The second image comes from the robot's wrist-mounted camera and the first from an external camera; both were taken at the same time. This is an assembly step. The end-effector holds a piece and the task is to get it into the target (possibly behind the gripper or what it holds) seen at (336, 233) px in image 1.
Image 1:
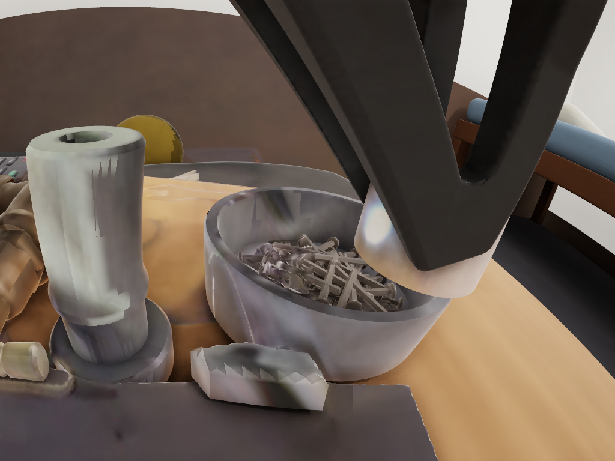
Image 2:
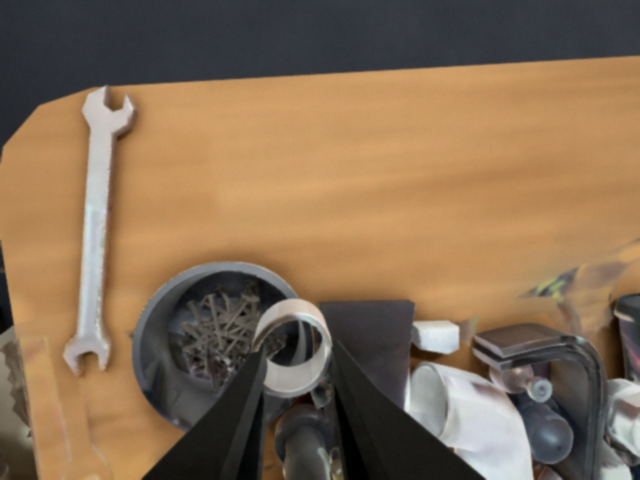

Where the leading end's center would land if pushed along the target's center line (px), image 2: (291, 325)
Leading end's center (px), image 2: (291, 334)
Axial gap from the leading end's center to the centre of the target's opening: 11 mm
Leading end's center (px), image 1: (416, 258)
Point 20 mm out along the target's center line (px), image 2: (212, 375)
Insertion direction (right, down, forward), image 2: [-0.11, -0.02, 0.99]
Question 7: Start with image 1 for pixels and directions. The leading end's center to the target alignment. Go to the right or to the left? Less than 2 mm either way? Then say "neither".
Left
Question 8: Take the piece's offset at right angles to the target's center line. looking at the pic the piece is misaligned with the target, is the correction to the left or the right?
to the left
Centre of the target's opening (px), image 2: (225, 351)
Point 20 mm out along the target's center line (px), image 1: (354, 170)
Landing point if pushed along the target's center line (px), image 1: (399, 295)
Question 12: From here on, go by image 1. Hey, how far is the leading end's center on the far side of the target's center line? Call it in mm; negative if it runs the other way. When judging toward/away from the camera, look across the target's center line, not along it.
-21
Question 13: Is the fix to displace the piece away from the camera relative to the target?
Yes
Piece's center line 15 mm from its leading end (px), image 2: (291, 350)
